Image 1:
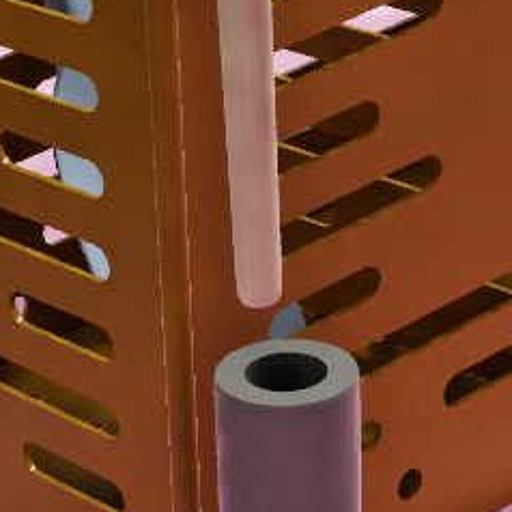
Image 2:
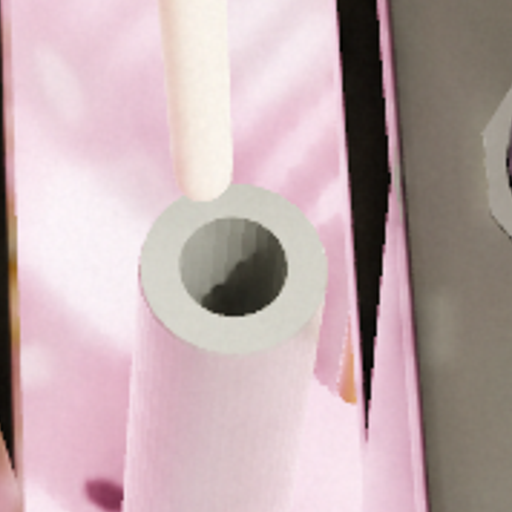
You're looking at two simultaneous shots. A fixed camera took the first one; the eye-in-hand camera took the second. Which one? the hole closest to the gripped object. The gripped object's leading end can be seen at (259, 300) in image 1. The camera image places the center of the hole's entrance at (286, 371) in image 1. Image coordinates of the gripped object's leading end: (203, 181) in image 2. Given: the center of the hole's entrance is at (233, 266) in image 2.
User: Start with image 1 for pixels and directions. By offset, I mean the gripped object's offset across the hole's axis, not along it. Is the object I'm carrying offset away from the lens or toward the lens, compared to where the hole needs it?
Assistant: It's offset toward the lens.

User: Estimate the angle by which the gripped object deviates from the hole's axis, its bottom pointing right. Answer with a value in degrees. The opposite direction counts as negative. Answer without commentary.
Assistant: 1

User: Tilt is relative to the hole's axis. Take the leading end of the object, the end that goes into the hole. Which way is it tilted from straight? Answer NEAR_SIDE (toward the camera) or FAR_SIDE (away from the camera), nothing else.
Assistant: FAR_SIDE

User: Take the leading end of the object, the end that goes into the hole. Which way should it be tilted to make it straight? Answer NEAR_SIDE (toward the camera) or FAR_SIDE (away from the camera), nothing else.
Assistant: NEAR_SIDE
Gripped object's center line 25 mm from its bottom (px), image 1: (248, 81)
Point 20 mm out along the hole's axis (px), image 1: (281, 198)
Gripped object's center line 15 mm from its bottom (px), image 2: (196, 81)
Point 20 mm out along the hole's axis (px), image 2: (247, 141)
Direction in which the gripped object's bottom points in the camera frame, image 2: [0.00, 0.65, 0.76]
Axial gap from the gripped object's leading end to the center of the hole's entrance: 0.98 cm
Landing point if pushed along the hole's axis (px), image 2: (197, 241)
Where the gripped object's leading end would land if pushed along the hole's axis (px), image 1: (262, 384)

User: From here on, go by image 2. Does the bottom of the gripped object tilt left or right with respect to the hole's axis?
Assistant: Right

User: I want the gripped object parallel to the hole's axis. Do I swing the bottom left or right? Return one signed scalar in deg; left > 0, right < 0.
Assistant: 4
